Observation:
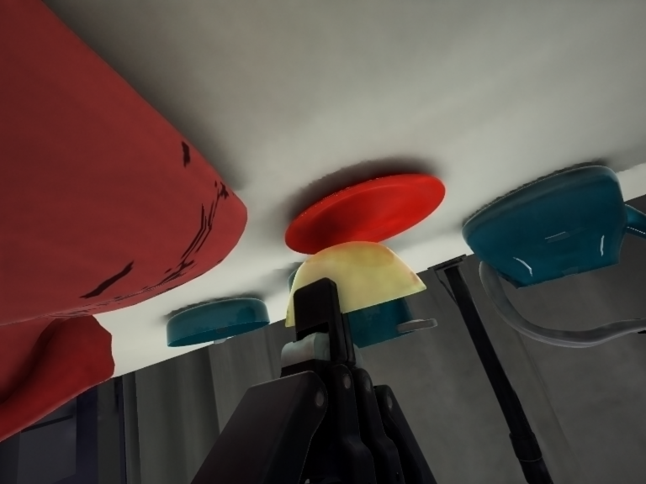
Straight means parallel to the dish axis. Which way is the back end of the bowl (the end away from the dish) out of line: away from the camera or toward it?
Away from the camera
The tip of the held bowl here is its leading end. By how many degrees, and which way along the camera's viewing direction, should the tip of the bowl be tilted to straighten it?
6° away from the camera
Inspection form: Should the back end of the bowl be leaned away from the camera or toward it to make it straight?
The back end should be leaned 6° toward the camera.
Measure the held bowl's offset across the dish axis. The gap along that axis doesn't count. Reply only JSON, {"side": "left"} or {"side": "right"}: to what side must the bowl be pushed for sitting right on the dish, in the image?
{"side": "right"}
